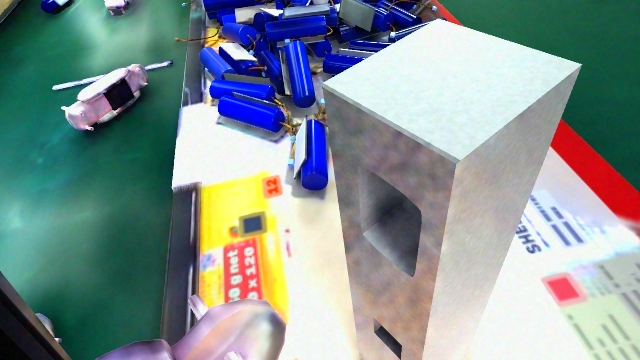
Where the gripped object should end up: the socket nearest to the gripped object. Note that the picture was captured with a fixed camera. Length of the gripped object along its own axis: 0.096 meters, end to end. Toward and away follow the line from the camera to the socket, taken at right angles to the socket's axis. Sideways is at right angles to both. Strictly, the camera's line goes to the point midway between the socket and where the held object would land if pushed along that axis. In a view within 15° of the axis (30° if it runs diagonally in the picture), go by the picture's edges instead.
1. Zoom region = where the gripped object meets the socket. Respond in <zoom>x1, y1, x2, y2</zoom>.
<zoom>180, 20, 520, 360</zoom>
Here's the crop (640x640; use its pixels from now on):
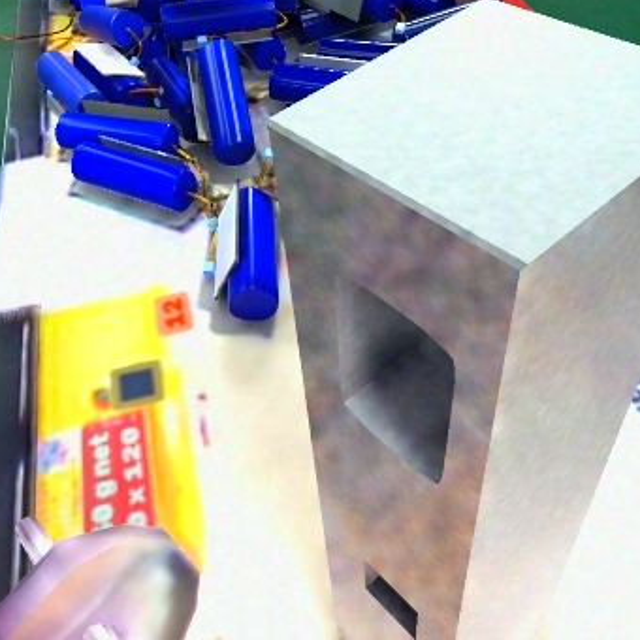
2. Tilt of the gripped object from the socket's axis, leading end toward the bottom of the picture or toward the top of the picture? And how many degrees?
Up, 4 deg
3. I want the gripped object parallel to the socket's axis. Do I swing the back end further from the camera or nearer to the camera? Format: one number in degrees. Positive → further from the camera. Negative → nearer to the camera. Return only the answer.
-6
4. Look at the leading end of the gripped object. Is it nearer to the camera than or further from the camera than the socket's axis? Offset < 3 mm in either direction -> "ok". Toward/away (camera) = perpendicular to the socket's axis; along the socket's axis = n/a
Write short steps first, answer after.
Leading end at (182, 550), socket at (389, 384)
Gap along the axis ≈ 36.2 mm
Pushed straight in, it lands at (406, 371)
Its miss has a component of 21.0 px nearer to the camera
Scale that way ≈ 3.33 px/mm
Offset = 21.0 / 3.33 = 6.3 mm
Final answer: Nearer
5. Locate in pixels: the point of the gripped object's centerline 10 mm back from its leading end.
(110, 615)
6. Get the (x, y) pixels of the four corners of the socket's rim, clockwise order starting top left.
(330, 263), (457, 352), (443, 494), (342, 407)
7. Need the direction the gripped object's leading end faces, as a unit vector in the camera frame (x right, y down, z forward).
[0.74, -0.61, 0.28]
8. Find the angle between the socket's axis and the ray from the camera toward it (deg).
64 deg
